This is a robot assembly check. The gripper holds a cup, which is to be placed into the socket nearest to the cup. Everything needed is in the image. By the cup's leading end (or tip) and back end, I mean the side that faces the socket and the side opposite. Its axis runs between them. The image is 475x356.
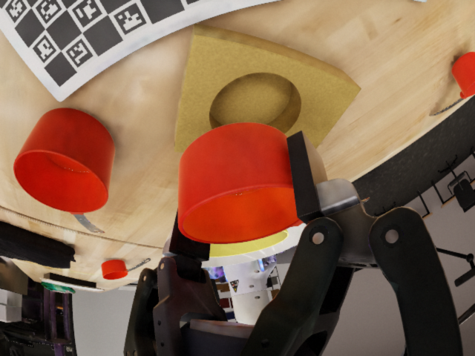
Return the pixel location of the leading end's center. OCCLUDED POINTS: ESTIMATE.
(237, 164)
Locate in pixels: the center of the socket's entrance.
(257, 114)
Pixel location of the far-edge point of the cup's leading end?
(248, 189)
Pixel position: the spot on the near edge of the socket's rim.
(247, 74)
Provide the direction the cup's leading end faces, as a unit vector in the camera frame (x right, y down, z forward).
[-0.17, -0.82, 0.55]
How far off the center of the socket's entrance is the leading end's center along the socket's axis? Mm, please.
38.9 mm
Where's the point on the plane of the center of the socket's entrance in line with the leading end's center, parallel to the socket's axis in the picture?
(226, 118)
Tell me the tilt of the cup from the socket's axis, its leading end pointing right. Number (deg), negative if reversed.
0
